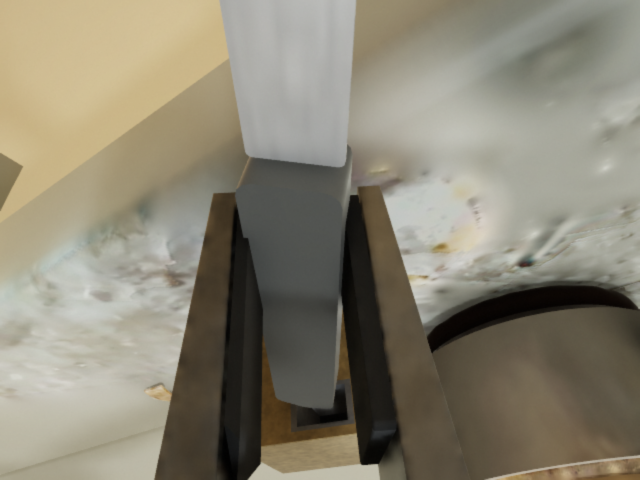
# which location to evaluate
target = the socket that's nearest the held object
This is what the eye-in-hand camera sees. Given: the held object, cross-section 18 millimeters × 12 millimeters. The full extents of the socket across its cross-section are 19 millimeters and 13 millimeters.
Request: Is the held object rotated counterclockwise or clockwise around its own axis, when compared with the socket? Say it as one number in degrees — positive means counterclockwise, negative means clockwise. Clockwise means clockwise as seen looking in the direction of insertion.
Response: -13
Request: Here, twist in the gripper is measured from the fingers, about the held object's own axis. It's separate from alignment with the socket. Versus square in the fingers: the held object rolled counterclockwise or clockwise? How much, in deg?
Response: Clockwise, 13 deg
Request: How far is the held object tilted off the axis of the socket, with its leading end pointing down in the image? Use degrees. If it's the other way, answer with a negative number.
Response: 1
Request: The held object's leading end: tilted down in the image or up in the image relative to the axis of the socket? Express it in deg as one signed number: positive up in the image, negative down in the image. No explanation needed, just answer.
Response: -1
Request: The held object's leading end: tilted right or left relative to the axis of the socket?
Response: Left
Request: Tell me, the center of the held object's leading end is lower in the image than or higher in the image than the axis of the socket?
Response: Lower
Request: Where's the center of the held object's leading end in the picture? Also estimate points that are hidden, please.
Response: (307, 388)
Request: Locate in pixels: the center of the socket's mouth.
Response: (321, 404)
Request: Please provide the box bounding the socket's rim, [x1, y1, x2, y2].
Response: [296, 383, 347, 426]
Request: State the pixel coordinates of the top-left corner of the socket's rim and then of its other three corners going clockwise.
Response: (296, 391), (344, 383), (347, 419), (297, 426)
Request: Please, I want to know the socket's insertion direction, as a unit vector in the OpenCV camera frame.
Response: [0.26, 0.58, 0.77]
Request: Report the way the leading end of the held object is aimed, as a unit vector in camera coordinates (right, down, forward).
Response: [0.00, 0.62, 0.79]
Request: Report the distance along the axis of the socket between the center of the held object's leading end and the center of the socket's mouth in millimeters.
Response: 23.3 mm
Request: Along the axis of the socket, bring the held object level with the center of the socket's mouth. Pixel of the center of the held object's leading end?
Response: (325, 408)
